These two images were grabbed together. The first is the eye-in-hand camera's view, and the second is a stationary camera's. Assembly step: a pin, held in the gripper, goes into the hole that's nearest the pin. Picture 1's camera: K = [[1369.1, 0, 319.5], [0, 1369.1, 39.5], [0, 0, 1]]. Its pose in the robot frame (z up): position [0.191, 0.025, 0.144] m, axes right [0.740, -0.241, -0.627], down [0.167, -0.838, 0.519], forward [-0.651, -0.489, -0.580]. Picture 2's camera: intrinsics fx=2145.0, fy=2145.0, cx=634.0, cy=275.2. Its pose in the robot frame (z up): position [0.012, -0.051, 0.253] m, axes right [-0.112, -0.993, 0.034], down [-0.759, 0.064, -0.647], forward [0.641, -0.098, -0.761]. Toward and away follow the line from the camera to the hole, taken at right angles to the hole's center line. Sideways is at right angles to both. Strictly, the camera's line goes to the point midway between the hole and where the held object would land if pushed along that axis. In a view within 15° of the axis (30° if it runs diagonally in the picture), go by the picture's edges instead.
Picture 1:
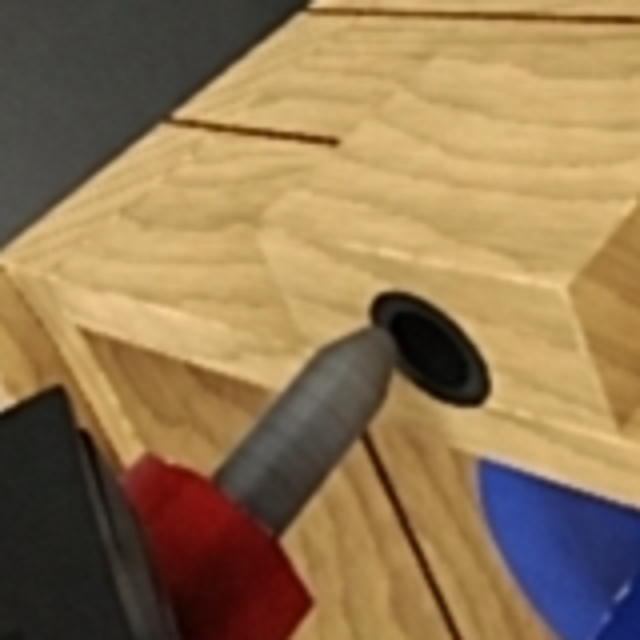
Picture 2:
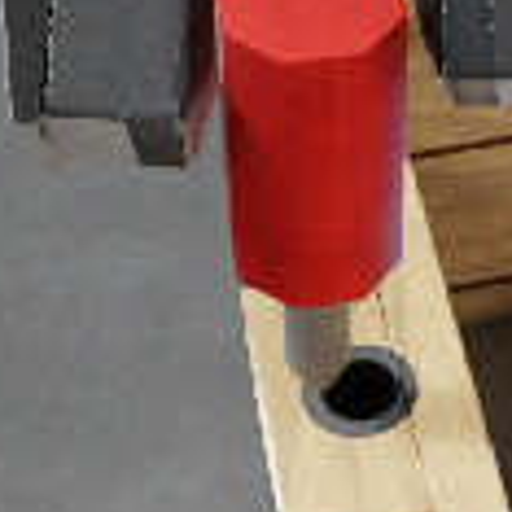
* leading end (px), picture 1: x=382, y=337
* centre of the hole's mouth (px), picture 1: x=428, y=350
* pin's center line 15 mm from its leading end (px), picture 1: x=251, y=499
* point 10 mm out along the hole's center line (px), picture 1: x=344, y=444
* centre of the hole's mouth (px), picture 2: x=360, y=390
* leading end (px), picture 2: x=318, y=380
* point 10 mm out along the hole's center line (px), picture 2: x=353, y=322
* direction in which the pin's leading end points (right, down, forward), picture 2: [-0.10, 0.67, 0.74]
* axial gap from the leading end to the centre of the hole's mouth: 3.1 mm
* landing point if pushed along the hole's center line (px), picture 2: x=321, y=400
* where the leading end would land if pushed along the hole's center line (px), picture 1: x=408, y=309
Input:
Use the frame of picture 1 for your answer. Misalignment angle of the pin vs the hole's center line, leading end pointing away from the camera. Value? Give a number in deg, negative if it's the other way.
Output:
-2
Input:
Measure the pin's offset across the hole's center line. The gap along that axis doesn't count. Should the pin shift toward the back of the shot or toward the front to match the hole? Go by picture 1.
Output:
Toward the back
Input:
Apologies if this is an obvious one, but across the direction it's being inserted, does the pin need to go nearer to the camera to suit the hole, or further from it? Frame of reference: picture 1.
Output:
further
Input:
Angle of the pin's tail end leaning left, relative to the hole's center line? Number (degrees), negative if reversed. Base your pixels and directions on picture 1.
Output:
-3
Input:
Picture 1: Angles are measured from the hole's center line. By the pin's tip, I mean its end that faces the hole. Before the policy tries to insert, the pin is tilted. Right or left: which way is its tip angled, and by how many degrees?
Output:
Left, 3 degrees
